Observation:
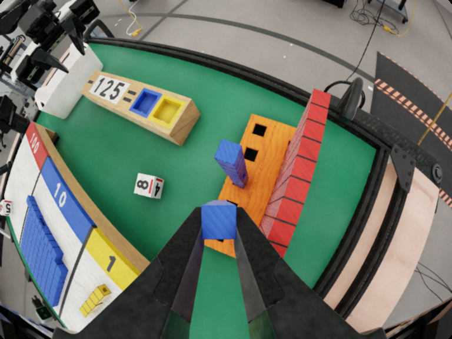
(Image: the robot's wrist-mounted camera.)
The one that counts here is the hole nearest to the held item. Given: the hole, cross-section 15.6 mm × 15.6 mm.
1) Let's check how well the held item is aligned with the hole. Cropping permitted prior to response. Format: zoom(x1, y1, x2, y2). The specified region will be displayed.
zoom(160, 150, 260, 250)
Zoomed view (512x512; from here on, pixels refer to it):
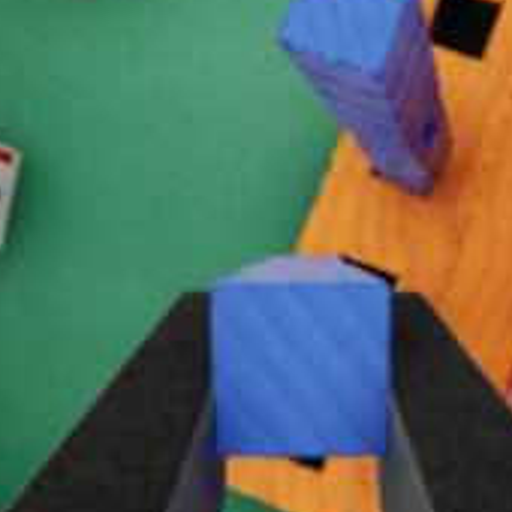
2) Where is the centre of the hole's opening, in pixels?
(357, 295)
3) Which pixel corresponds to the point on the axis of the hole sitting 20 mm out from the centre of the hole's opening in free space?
(345, 293)
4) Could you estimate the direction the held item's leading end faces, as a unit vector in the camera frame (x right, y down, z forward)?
[-0.03, 0.14, 0.99]
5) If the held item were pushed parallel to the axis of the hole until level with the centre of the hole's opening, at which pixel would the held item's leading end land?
(320, 290)
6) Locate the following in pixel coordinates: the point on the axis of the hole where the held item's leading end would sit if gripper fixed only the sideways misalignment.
(344, 293)
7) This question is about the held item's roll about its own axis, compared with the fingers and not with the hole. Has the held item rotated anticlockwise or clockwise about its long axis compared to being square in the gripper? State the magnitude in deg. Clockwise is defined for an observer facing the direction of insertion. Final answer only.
anticlockwise, 1°
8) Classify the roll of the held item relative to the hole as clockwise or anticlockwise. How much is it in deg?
anticlockwise, 22°
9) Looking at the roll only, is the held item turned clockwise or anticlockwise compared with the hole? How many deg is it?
anticlockwise, 22°
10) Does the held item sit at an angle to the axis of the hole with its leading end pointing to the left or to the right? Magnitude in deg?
left, 10°
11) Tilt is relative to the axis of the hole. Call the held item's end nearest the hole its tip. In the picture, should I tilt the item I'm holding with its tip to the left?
No
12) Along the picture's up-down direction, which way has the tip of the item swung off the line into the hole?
Upward
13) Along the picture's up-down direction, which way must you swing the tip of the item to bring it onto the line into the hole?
Downward
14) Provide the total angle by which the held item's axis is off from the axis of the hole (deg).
11°
